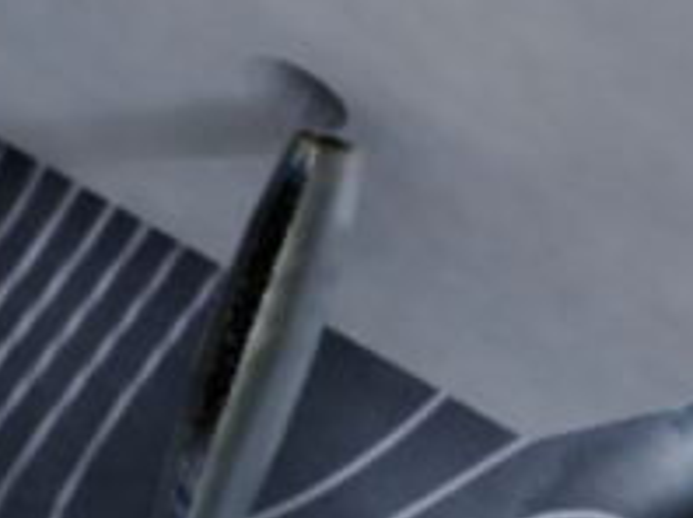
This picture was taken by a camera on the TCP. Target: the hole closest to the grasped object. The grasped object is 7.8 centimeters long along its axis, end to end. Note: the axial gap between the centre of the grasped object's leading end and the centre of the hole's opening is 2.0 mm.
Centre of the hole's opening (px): (294, 93)
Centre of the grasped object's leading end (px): (330, 142)
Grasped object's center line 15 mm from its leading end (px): (249, 362)
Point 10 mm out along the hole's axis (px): (219, 222)
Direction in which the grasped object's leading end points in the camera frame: [0.34, -0.94, -0.06]
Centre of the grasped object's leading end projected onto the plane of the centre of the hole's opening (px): (344, 116)
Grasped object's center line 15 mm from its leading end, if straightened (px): (216, 342)
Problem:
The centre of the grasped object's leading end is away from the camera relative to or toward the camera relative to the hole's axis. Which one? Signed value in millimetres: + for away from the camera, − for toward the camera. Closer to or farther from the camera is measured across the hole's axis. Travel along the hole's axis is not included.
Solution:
-1
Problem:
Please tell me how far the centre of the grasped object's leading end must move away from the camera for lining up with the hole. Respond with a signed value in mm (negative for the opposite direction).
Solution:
1
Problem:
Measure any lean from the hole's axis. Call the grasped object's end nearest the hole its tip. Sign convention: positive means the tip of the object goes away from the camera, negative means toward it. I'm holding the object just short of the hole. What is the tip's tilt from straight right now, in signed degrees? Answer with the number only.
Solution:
-14
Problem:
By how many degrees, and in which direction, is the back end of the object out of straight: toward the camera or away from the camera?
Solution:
14°, away from the camera
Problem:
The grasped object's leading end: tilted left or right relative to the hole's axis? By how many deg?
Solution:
10 degrees left
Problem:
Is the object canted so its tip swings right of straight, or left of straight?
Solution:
Left
